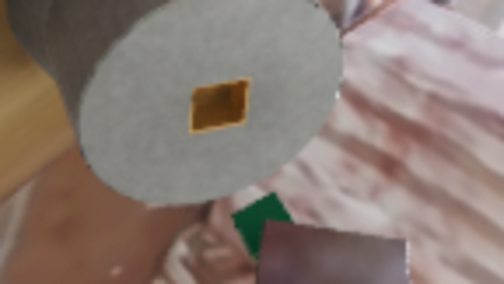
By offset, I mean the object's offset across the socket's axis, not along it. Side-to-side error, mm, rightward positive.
-3.3 mm
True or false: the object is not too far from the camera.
True
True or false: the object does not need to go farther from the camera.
False
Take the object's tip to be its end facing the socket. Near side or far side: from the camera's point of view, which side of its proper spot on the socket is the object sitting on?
Near side
